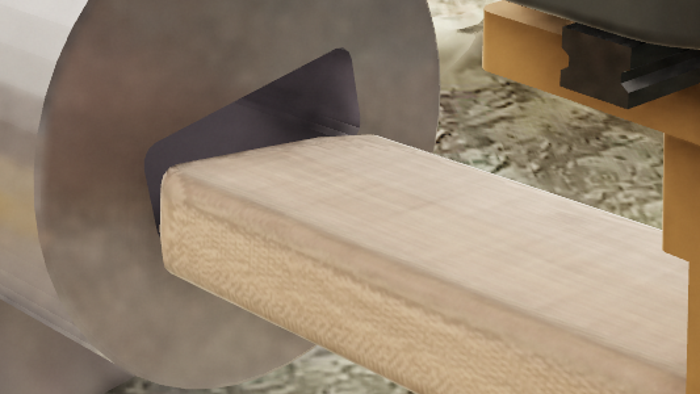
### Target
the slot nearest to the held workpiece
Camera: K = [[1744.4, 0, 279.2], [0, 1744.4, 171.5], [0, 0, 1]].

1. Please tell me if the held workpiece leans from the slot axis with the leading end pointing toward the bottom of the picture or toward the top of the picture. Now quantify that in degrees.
down, 1 degree
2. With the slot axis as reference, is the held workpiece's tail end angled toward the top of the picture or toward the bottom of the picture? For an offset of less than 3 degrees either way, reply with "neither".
neither
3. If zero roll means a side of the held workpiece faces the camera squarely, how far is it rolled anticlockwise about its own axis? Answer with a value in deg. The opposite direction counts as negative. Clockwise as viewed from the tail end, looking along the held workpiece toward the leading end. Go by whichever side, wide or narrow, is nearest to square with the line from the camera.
26
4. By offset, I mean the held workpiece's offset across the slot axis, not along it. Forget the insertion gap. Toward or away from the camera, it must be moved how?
Away from the camera
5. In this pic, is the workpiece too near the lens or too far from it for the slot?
Too near
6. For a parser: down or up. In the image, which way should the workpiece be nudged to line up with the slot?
up
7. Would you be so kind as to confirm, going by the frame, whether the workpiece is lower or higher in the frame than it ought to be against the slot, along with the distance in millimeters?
Lower, 8 mm
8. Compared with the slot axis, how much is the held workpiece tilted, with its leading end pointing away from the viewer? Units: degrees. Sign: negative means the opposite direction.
1
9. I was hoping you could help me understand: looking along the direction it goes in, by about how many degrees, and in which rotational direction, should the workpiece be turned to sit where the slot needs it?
16° counterclockwise
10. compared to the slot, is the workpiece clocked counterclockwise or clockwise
clockwise
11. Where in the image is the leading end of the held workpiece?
(247, 189)
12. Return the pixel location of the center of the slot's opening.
(257, 143)
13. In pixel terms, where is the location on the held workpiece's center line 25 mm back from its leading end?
(342, 226)
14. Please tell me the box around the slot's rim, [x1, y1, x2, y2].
[138, 42, 364, 249]
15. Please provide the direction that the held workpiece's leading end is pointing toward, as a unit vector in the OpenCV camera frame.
[-0.63, -0.23, 0.74]
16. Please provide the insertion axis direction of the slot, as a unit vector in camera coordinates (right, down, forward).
[-0.64, -0.24, 0.73]
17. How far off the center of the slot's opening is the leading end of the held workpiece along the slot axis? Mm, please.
10 mm
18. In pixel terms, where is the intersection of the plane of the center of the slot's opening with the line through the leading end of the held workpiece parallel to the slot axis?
(211, 175)
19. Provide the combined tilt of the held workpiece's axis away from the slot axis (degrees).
1 degree
